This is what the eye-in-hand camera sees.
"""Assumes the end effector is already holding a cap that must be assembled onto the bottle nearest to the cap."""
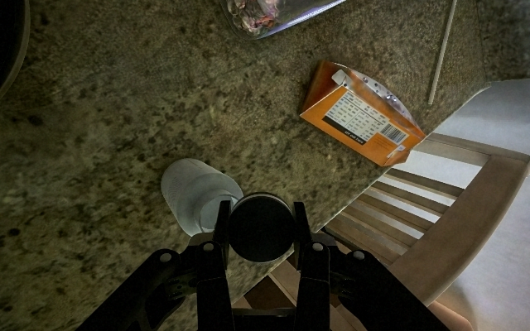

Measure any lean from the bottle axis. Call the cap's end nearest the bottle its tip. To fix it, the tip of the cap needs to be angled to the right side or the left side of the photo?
It needs to be angled to the left side.

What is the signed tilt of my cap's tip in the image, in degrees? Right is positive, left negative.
27°

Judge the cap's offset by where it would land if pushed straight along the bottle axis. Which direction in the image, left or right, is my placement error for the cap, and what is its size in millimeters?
Right, 18 mm

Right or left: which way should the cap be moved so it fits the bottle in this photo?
left

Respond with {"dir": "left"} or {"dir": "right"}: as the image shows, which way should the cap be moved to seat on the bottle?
{"dir": "left"}
